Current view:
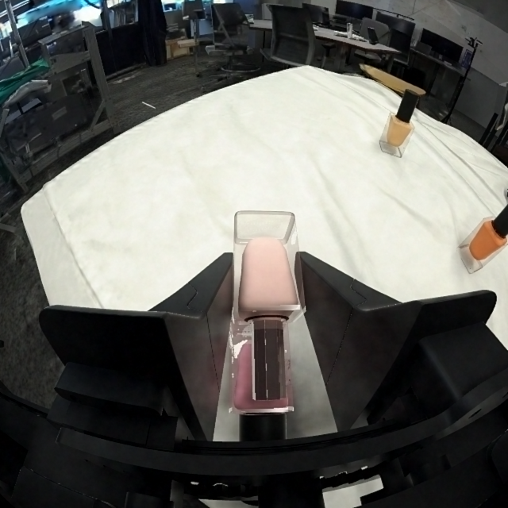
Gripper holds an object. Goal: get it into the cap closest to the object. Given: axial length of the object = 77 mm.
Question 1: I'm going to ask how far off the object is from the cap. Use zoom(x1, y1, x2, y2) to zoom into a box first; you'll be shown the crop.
zoom(190, 280, 350, 440)
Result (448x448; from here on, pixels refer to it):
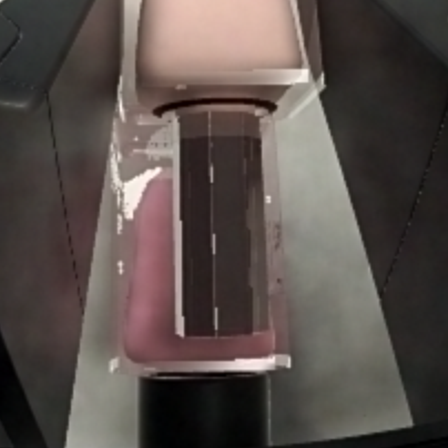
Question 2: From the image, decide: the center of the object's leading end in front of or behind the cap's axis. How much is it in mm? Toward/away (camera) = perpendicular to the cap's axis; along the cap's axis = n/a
Unclear from this view: probably between 2.0 mm behind and 24.0 mm behind. I'd look again from closer, or from another side.
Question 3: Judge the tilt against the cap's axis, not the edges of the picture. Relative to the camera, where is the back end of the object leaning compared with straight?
Toward the camera
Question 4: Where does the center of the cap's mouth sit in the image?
(202, 374)
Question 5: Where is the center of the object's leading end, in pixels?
(222, 332)
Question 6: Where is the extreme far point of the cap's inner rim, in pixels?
(203, 371)
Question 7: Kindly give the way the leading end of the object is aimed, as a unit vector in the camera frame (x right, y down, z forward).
[0.02, 0.90, -0.44]
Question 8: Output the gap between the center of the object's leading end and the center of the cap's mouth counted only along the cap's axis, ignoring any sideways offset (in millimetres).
5.6
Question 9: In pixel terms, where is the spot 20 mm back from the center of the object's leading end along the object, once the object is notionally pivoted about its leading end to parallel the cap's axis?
(219, 195)
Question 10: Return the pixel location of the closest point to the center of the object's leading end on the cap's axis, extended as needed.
(202, 333)
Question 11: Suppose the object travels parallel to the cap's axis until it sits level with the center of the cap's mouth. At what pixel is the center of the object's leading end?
(223, 371)
